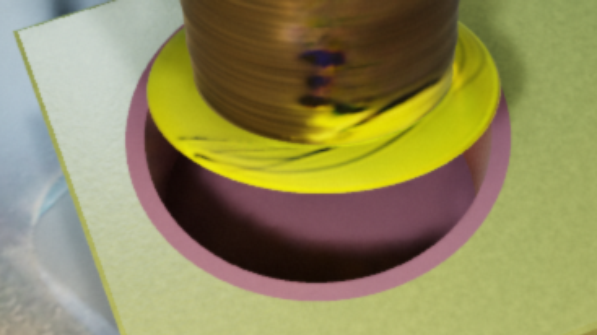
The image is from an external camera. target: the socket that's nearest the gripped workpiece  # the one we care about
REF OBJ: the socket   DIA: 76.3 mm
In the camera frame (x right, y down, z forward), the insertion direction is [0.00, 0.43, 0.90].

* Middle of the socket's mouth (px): [318, 127]
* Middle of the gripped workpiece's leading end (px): [323, 82]
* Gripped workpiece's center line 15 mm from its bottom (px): [322, 20]
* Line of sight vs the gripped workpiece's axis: 55.5°
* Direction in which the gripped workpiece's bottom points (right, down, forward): [0.01, 0.71, 0.71]
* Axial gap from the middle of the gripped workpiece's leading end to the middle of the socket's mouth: 12.6 mm
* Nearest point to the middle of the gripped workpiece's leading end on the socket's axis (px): [317, 93]
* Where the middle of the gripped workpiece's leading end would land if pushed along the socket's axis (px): [324, 116]
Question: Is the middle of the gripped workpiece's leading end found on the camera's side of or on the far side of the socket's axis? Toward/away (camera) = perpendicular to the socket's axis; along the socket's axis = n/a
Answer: Far side
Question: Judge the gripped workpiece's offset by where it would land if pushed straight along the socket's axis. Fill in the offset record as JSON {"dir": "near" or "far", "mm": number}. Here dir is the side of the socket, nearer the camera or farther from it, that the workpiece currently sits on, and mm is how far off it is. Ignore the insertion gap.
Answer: {"dir": "far", "mm": 2.8}
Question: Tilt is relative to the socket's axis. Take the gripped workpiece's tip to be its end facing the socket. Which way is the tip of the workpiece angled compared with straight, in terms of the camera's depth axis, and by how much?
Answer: Toward the camera, 19.4°
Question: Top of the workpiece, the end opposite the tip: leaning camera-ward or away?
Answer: Away
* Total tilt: 19.4°
